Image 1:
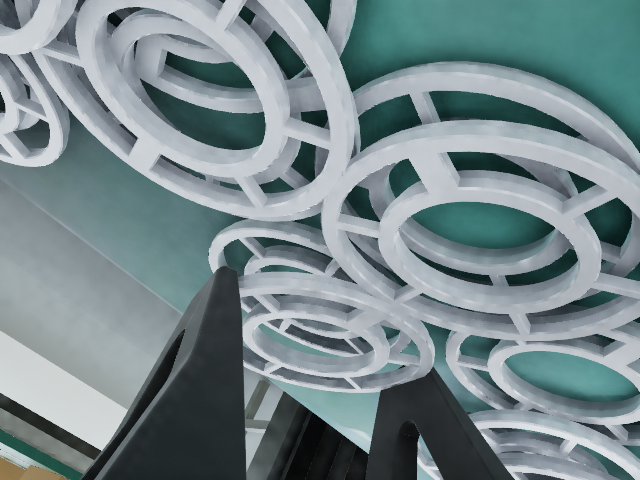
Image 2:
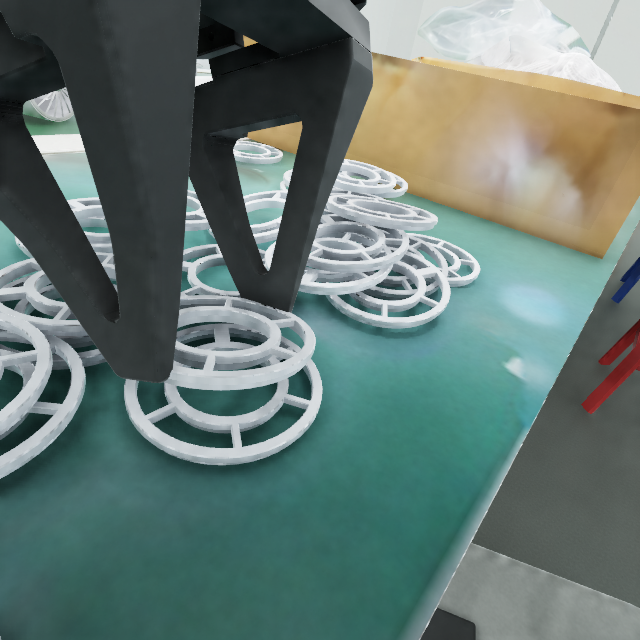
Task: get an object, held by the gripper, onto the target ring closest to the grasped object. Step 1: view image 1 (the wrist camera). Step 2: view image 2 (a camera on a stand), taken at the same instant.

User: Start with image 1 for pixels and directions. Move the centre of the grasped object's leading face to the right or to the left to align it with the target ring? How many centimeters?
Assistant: 0.52 cm left

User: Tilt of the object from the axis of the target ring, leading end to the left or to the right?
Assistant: left

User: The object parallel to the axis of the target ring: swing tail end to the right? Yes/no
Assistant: no

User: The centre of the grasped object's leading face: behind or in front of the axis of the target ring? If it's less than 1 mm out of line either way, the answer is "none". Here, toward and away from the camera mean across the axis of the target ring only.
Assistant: in front

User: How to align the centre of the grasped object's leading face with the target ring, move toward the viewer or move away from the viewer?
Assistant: away
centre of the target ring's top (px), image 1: [306, 301]
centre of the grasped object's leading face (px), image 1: [317, 330]
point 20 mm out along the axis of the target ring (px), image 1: [270, 374]
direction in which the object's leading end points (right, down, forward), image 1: [0.17, -0.82, 0.55]
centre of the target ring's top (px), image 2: [228, 378]
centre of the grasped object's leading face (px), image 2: [219, 342]
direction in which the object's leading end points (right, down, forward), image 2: [-0.14, 0.92, 0.36]
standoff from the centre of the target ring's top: 0.75 cm
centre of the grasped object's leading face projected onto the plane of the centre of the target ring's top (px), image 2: [218, 363]
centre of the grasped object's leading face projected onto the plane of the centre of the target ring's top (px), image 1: [329, 302]

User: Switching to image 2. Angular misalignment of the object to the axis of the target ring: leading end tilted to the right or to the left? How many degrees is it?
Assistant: 1.5 deg left

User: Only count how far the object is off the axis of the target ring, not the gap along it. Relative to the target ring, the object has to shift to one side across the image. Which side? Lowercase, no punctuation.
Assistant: right

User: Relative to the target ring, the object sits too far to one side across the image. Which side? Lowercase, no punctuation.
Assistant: left
